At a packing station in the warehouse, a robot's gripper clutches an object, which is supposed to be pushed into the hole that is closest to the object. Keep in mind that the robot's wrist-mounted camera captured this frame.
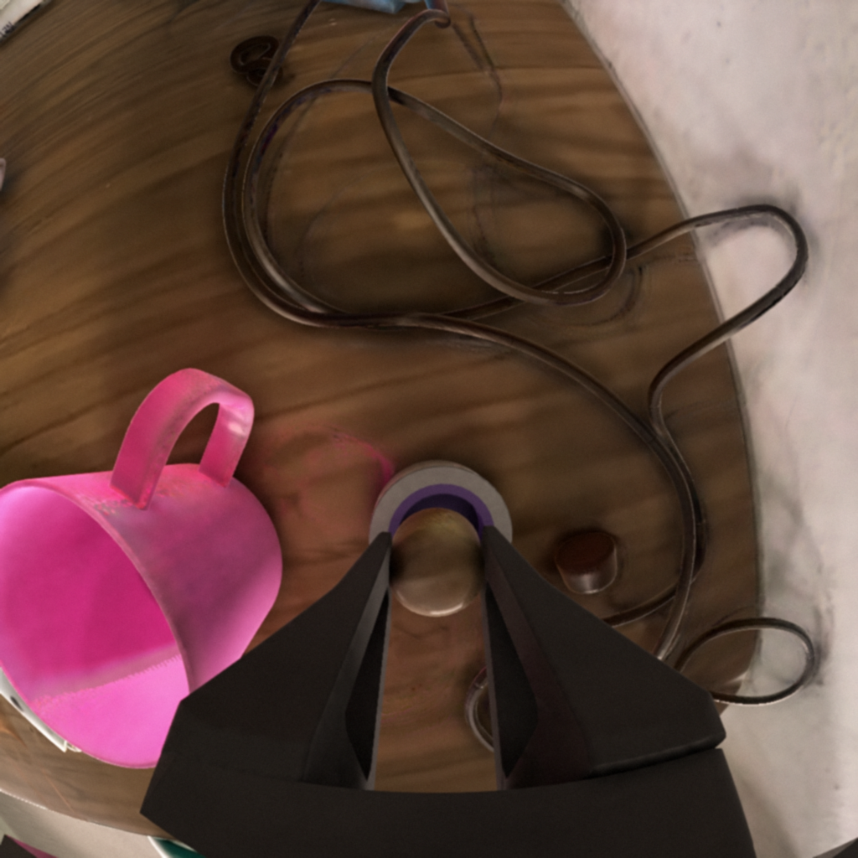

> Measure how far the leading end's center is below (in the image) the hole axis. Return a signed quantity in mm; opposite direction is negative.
-2.8
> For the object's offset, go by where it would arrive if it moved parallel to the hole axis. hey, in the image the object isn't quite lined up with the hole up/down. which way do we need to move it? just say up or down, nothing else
down
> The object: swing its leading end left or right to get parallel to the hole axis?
left
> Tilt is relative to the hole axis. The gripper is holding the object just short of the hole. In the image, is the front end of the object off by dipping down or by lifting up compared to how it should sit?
up
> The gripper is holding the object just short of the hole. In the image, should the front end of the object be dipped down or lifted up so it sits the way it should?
down
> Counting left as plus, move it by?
-3.9 mm
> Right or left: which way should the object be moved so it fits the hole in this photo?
right
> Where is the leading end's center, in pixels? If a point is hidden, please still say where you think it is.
(435, 549)
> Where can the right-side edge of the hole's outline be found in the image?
(486, 536)
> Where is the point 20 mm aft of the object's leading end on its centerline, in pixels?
(436, 575)
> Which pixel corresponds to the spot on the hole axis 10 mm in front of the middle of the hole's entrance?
(444, 545)
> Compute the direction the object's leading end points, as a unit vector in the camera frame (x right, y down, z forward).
[0.00, -0.05, 1.00]
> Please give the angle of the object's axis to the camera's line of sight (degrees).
19°
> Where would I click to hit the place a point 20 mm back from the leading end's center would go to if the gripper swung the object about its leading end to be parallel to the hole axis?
(441, 572)
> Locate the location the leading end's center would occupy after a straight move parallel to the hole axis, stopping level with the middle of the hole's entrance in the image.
(430, 530)
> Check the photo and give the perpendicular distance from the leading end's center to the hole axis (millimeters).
4.8 mm
